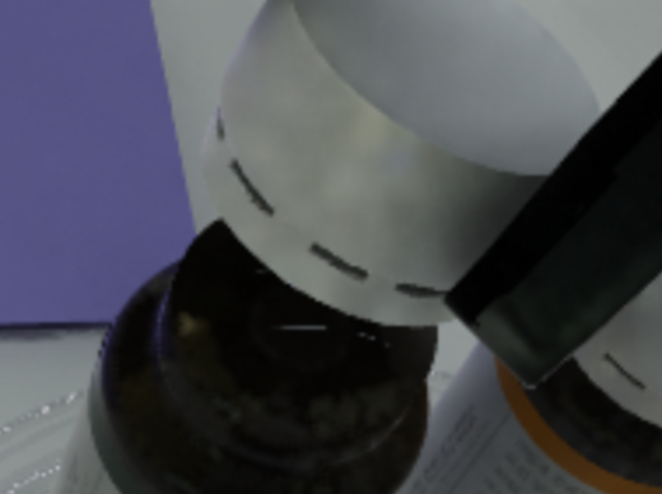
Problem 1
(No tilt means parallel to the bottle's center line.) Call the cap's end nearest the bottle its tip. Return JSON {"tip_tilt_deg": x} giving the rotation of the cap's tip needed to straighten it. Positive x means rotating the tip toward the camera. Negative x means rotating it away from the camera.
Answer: {"tip_tilt_deg": -12}

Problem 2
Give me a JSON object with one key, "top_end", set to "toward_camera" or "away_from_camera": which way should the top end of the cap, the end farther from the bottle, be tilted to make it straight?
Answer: {"top_end": "toward_camera"}

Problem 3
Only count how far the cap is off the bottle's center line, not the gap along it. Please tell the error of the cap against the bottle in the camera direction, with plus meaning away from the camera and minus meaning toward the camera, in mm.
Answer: +1.8 mm

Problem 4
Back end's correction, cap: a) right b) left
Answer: b

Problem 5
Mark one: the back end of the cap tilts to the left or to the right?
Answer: right
